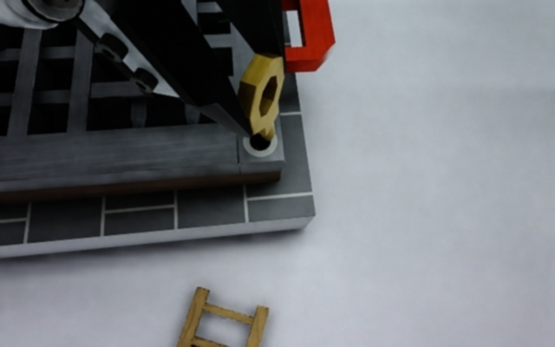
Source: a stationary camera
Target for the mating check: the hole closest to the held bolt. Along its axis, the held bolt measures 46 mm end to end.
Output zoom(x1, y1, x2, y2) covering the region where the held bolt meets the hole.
zoom(220, 90, 320, 190)
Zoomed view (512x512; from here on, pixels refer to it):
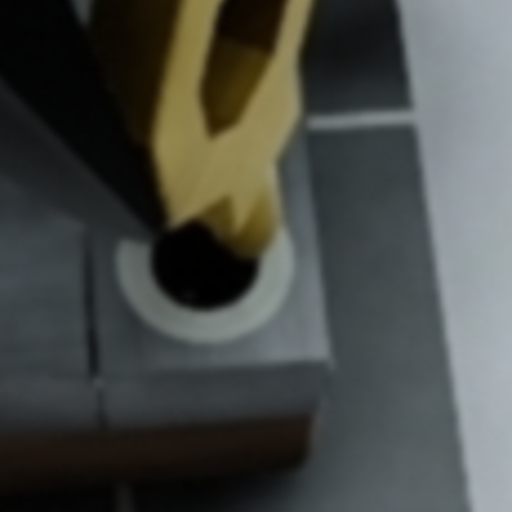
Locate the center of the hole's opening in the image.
x=205, y=259
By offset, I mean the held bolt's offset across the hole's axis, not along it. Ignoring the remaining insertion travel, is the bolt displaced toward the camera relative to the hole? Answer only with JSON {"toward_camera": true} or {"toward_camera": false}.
{"toward_camera": false}
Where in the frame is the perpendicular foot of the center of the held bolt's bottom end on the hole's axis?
x=205, y=252
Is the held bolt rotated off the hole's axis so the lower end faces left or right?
Right
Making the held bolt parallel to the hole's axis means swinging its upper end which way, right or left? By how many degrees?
7.0 degrees right
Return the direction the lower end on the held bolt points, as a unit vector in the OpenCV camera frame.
[0.06, 0.36, 0.93]
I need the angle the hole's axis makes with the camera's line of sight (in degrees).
24.0
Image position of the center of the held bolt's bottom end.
x=249, y=240
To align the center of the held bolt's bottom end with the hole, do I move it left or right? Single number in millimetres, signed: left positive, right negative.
3.7
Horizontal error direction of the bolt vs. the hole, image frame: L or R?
R
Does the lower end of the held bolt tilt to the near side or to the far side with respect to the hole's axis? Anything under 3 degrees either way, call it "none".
none
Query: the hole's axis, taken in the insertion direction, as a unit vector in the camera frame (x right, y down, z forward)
[-0.06, 0.32, 0.95]
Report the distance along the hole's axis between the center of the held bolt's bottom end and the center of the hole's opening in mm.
1.6 mm
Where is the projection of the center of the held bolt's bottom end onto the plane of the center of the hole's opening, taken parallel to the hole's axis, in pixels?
x=249, y=248
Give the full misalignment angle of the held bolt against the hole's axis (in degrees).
7.4
